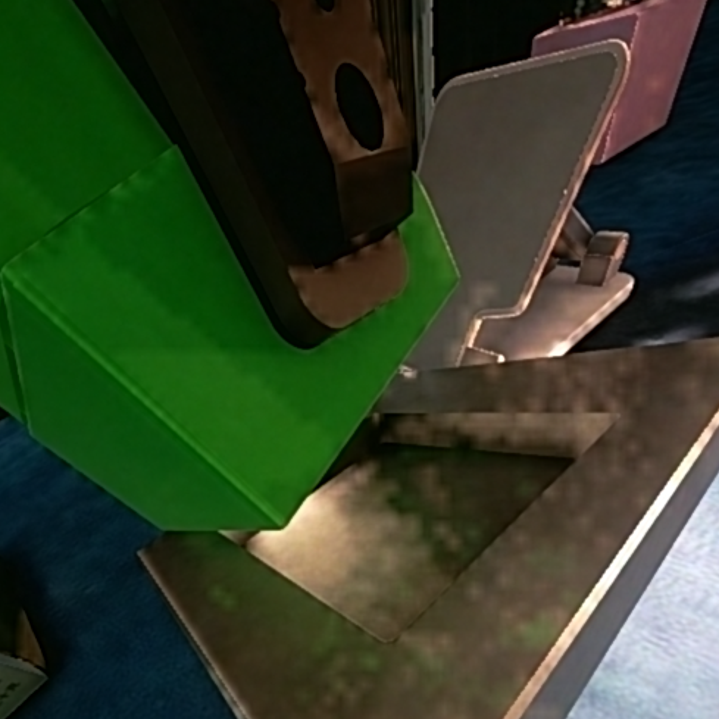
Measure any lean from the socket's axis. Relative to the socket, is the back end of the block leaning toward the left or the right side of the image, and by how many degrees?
Toward the left side, 17 degrees
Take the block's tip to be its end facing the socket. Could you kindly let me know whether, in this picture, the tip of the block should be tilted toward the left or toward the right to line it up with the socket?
The tip should be tilted toward the left.
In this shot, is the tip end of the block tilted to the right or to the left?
It's tilted to the right.
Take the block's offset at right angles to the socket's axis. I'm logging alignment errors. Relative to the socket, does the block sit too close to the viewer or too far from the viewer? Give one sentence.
It sits too far from the viewer.
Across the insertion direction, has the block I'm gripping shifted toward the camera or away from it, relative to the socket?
It has shifted away from the camera.
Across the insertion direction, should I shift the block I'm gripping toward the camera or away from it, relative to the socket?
I should shift it toward the camera.
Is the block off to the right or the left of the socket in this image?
The left
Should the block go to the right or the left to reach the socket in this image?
The right
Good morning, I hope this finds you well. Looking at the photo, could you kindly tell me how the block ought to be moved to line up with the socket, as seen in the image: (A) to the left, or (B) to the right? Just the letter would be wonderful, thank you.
B
